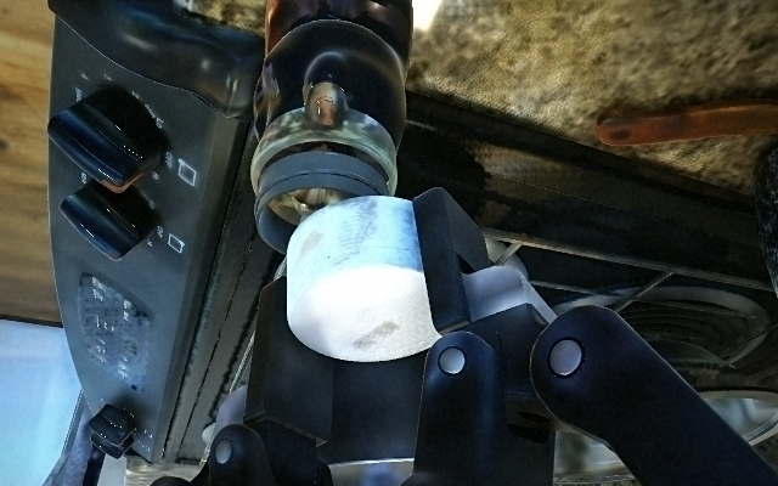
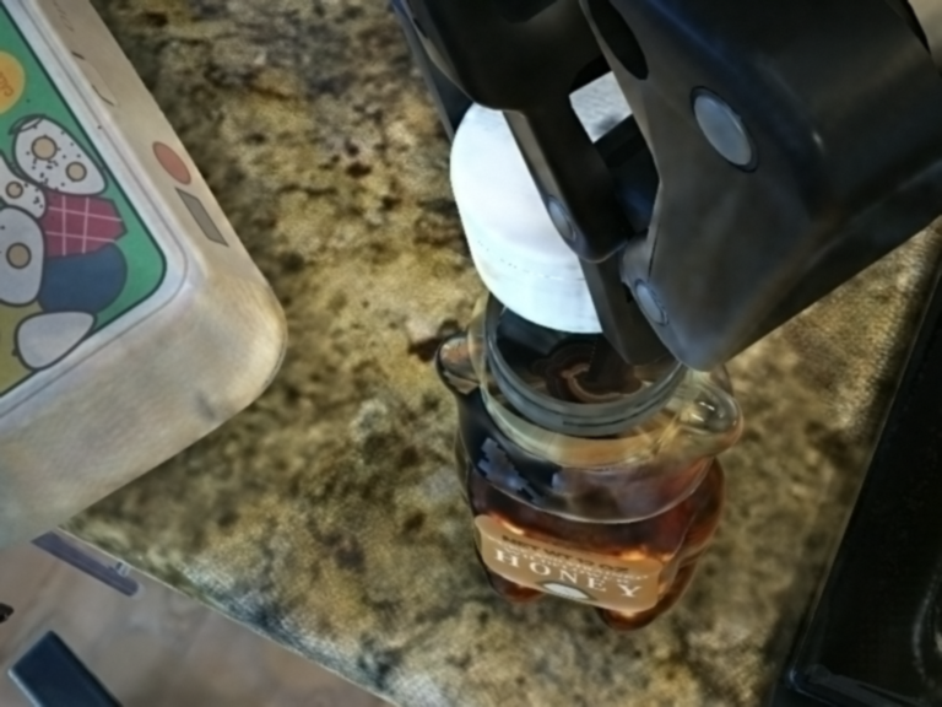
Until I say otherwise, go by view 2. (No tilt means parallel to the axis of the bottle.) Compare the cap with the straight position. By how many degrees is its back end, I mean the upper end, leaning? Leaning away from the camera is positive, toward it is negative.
+4°

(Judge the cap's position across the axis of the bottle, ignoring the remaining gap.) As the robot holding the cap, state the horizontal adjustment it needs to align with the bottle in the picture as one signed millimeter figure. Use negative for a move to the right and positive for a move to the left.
+1 mm

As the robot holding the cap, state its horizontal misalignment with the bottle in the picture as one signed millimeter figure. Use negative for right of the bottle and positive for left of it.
-1 mm

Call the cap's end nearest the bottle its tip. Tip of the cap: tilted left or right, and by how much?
Right by 7°

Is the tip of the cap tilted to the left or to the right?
The tip is tilted to the right.

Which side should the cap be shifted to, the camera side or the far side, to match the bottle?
The camera side, 12 mm.

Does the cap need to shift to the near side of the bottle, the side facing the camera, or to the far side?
near
